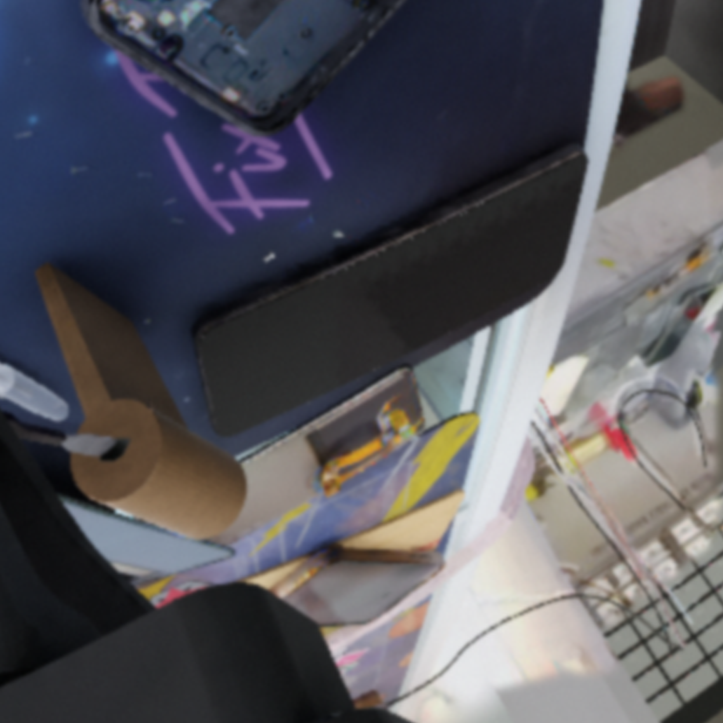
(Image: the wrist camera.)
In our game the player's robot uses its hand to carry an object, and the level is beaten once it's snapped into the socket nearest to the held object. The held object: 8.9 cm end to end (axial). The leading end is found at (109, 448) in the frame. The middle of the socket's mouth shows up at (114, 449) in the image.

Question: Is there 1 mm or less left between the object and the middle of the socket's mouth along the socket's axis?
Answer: No

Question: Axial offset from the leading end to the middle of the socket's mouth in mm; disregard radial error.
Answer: 9 mm

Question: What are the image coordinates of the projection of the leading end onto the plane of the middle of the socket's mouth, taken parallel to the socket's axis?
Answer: (131, 459)

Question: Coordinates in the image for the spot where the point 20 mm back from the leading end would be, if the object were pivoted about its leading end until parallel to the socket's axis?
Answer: (57, 422)

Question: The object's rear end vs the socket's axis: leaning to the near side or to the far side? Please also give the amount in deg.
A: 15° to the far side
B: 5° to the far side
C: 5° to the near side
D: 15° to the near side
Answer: D

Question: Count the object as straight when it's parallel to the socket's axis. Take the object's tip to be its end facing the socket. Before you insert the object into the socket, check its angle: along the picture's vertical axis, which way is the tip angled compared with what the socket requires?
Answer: Up

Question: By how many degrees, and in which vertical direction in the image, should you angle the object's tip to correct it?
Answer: 6° down

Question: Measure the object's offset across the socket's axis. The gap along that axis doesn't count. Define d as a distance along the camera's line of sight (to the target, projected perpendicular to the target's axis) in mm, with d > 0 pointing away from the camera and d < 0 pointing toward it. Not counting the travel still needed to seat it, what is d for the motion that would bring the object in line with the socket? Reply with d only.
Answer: 6

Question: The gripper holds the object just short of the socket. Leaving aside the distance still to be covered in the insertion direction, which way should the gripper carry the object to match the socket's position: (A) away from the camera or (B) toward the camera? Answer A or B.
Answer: A
